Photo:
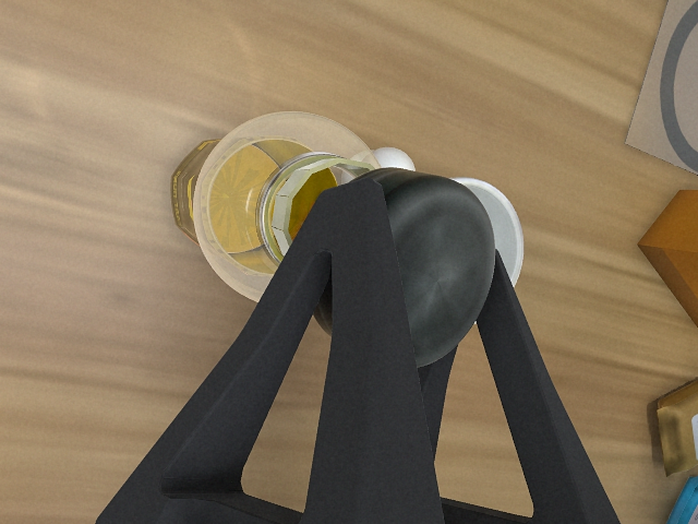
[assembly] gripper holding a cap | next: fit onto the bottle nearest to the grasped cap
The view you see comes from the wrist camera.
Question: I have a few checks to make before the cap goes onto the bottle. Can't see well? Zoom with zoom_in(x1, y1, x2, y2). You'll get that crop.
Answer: zoom_in(170, 70, 530, 430)
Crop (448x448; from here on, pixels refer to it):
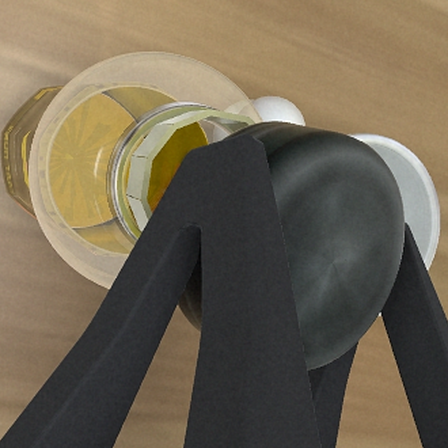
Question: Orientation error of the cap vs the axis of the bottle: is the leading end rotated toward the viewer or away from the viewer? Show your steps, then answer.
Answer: If it were straight, the cap would be seen about 25° from end-on
It's seen about 43° from end-on
Its back end leans 43 - 25 = 18° away from the viewer, so its leading end points toward the viewer
Final answer: Toward
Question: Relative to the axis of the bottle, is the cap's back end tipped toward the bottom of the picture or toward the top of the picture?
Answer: Down
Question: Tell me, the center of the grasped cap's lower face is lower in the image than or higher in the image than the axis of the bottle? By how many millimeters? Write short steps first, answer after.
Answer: Leading end at (261, 235), bottle at (217, 189)
Gap along the axis ≈ 31.6 mm
Pushed straight on, it lands at (204, 216)
Its miss has a component of 28.8 px toward the bottom of the picture
Scale that way ≈ 4.42 px/mm
Offset = 28.8 / 4.42 = 6.5 mm
Final answer: 6.5 mm lower
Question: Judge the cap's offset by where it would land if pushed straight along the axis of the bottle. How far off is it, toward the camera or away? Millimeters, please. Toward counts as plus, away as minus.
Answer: +1.2 mm
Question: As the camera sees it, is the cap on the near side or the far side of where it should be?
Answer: the near side
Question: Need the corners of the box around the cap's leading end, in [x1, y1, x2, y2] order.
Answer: [165, 120, 341, 342]
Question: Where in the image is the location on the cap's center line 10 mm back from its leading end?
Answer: (298, 249)
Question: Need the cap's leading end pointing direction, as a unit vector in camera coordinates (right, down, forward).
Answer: [-0.60, -0.24, 0.76]
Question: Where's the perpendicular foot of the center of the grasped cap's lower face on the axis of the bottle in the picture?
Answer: (276, 202)
